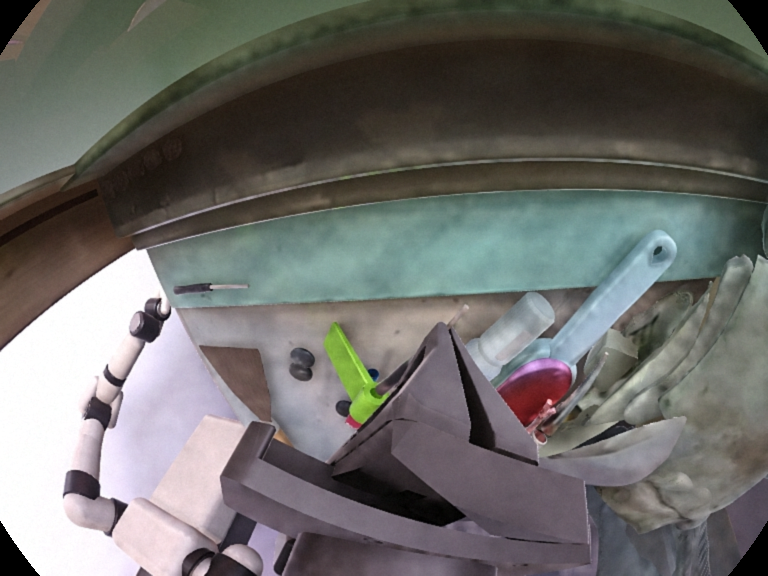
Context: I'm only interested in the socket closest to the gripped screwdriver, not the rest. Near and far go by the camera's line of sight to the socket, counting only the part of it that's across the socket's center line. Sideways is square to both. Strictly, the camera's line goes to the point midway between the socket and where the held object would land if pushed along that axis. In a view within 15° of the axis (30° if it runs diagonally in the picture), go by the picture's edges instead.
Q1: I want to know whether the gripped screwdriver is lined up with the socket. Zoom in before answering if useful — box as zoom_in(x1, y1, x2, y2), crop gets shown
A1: zoom_in(340, 340, 440, 440)
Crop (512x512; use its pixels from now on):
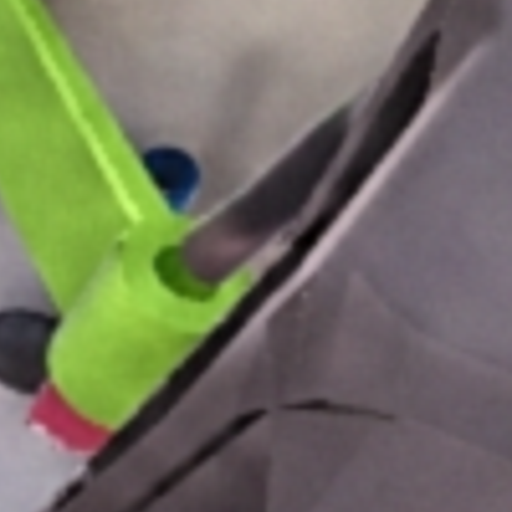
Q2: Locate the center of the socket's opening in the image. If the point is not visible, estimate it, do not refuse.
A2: (187, 272)
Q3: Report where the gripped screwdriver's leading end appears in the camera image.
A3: (206, 256)
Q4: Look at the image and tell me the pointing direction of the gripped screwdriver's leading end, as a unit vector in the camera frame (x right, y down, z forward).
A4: [-0.54, 0.61, 0.58]
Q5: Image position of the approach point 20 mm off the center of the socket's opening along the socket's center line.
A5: (258, 178)
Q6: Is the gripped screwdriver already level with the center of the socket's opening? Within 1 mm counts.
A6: No
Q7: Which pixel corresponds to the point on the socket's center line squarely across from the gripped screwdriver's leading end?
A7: (219, 229)
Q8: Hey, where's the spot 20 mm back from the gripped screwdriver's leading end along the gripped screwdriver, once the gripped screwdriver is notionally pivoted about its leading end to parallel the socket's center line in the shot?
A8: (282, 154)
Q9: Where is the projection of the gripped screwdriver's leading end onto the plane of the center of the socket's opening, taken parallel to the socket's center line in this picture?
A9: (174, 299)
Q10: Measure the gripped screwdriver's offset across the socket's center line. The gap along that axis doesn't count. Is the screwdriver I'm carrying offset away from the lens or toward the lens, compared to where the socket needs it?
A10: It's offset toward the lens.
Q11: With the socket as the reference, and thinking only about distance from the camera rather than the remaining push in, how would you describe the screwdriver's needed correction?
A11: Further from the camera
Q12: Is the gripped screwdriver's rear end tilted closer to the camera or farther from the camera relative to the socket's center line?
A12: Closer
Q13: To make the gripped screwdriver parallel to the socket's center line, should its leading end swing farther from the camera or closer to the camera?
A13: Closer
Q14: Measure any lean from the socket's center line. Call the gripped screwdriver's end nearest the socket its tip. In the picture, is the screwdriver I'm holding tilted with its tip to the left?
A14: Yes
